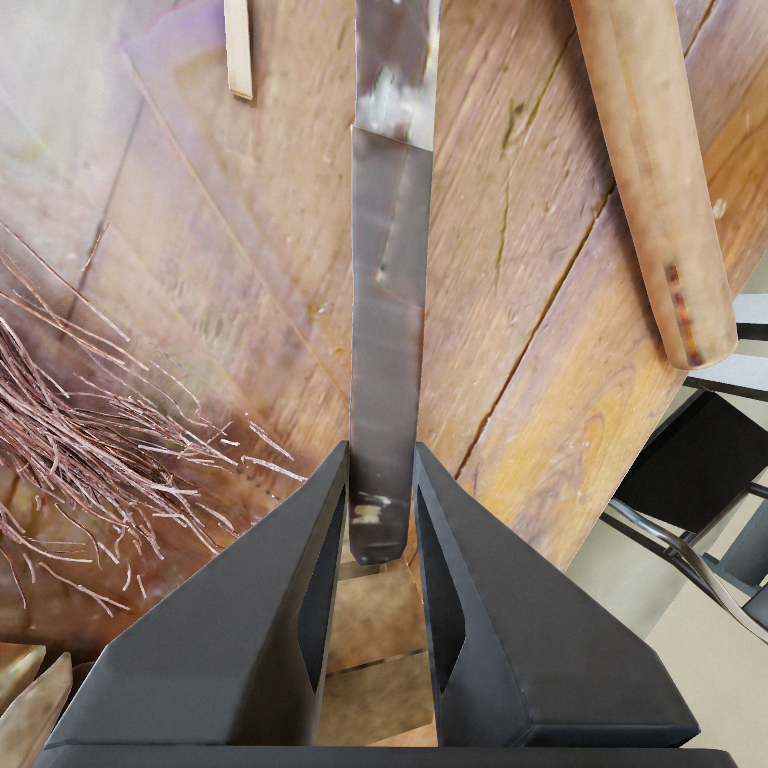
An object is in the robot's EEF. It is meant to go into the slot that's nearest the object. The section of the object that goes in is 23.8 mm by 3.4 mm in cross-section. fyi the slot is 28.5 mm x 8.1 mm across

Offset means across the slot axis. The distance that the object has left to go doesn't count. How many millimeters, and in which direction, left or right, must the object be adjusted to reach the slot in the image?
10.0 mm, left
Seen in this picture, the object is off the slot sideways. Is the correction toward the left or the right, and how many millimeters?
Toward the left, 10.0 mm
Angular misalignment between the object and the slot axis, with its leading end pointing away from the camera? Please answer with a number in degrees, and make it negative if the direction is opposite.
0
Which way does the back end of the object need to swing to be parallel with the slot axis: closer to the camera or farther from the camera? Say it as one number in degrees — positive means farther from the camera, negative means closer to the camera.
0
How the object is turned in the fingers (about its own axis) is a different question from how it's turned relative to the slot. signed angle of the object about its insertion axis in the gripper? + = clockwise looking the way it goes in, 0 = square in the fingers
-9°
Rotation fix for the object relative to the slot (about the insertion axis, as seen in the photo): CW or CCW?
CCW
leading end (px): (376, 563)
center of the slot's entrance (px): (351, 569)
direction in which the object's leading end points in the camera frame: [-0.04, 0.97, 0.25]
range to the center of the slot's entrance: 14.2 cm
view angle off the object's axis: 45°
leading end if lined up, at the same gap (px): (351, 563)
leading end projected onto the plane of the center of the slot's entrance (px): (376, 569)
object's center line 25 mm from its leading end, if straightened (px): (379, 508)
